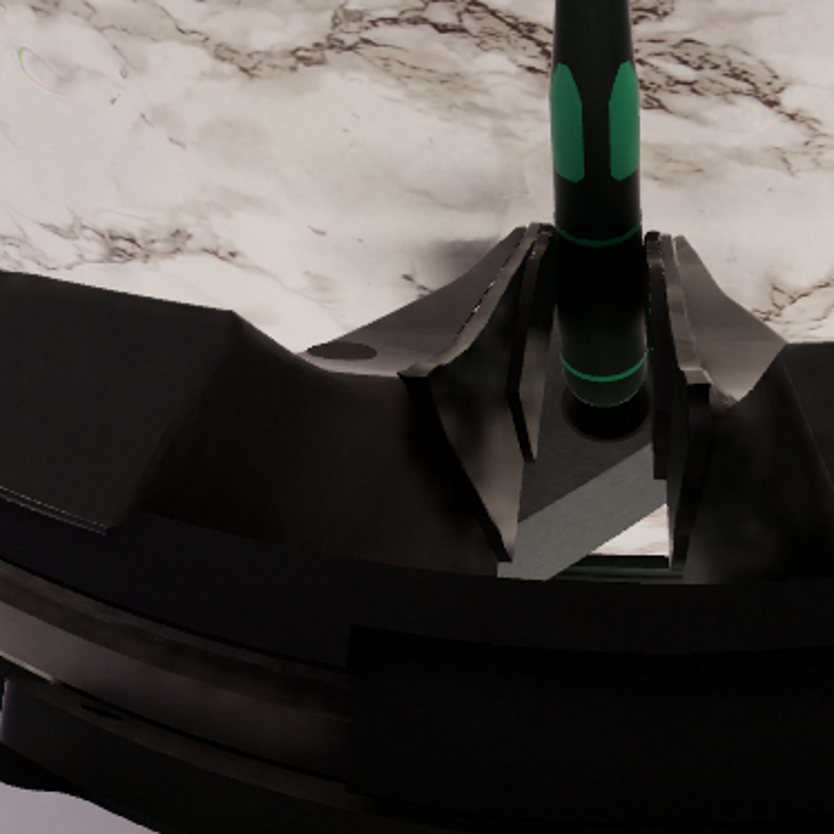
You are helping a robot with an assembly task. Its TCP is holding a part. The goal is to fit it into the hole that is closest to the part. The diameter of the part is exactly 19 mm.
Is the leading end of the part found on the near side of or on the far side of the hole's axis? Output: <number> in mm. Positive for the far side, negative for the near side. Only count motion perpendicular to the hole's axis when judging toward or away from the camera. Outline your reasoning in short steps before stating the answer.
Leading end at (604, 380), hole at (607, 403)
Gap along the axis ≈ 12.1 mm
Pushed straight in, it lands at (606, 409)
Its miss has a component of 5.7 px to the near side
Scale that way ≈ 3.41 px/mm
Offset = 5.7 / 3.41 = 1.7 mm
=> -1.7

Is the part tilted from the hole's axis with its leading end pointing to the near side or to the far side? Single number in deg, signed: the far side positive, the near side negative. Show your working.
If it were straight, the part would be seen about 36° from end-on
It's seen about 39° from end-on
Its back end leans 39 - 36 = 3° to the far side, so its leading end points to the near side
=> -3
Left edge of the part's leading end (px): (567, 382)
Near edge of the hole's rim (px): (610, 438)
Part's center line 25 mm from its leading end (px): (601, 304)
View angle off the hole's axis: 34°
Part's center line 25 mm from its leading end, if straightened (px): (599, 309)
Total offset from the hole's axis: 1.7 mm
